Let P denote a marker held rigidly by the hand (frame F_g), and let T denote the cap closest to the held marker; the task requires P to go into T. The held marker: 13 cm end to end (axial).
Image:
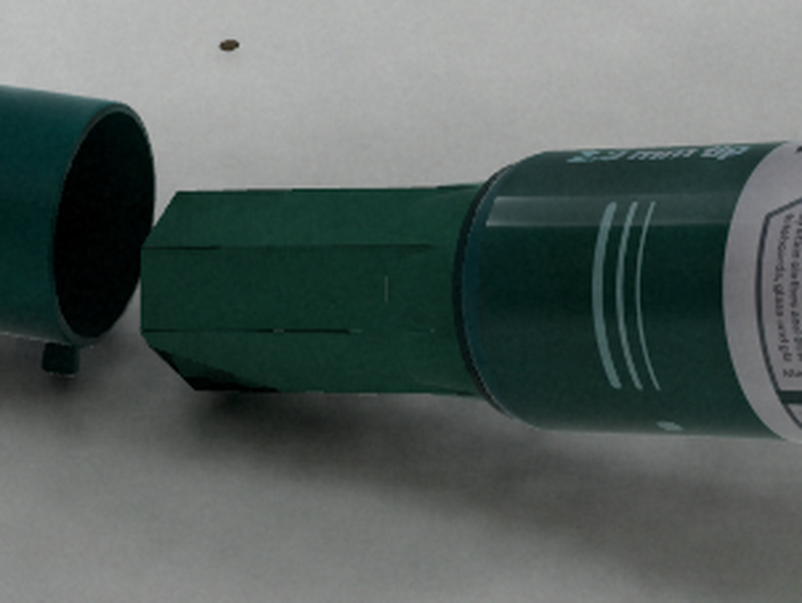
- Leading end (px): [200, 291]
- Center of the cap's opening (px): [102, 225]
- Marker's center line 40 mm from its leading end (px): [664, 291]
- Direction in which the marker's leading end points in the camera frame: [-0.77, 0.03, 0.63]
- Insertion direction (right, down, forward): [-0.89, -0.14, 0.44]
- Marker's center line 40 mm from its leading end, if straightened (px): [715, 380]
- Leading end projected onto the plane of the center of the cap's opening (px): [97, 273]
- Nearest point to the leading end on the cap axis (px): [205, 242]

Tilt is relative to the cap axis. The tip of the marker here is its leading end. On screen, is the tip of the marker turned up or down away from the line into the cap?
down

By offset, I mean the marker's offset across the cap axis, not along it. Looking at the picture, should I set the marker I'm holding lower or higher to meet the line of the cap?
higher

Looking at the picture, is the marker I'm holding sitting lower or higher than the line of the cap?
lower

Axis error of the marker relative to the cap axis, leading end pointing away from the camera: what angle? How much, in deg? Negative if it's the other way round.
14

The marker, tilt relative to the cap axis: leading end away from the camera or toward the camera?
Away
